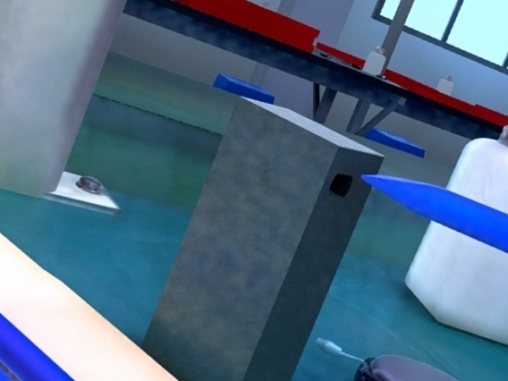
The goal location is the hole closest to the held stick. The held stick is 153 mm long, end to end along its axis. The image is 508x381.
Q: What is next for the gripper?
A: Swing the held stick's tail end 3.6 degrees down in the image and 4.5 degrees away from the camera, pivoting on its leading end. Shift the held stick 5.8 mm down in the image and 2.9 mm away from the camera. Then push it straight in.
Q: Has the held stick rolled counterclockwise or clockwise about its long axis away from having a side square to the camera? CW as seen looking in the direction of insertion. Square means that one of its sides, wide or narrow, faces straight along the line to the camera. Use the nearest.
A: Counterclockwise
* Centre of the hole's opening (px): (340, 185)
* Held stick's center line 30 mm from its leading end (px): (466, 216)
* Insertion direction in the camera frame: [-0.70, -0.37, 0.61]
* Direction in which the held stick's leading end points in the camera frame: [-0.68, -0.30, 0.67]
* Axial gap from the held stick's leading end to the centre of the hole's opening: 8.4 mm
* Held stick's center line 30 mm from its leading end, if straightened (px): (466, 225)
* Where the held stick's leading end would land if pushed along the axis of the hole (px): (345, 163)
